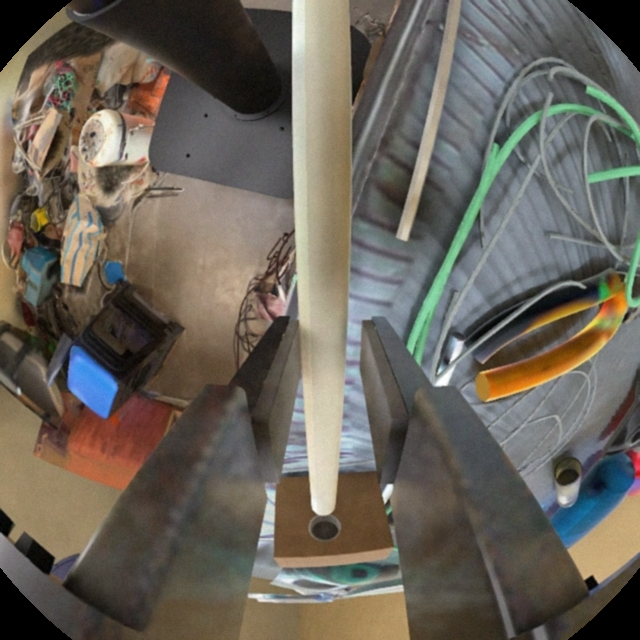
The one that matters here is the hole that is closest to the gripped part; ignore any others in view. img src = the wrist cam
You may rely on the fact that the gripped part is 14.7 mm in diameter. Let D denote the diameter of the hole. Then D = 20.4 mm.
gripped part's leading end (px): (323, 505)
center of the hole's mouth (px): (324, 527)
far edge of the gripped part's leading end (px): (323, 495)
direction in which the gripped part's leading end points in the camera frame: [0.01, 0.88, 0.48]
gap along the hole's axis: 26.6 mm
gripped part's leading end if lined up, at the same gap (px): (324, 513)
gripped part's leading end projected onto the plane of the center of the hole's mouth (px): (324, 520)
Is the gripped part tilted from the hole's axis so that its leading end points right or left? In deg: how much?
left, 1°
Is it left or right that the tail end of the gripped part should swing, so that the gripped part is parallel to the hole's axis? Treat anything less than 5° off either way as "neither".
neither
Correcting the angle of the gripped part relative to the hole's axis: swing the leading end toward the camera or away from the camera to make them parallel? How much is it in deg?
toward, 2°
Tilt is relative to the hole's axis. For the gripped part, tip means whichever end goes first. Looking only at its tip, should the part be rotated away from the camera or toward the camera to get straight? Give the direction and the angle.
Toward the camera, 2°
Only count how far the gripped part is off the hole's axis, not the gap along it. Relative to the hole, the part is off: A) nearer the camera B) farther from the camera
B
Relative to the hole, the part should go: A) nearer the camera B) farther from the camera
A
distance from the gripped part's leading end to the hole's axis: 5.8 mm
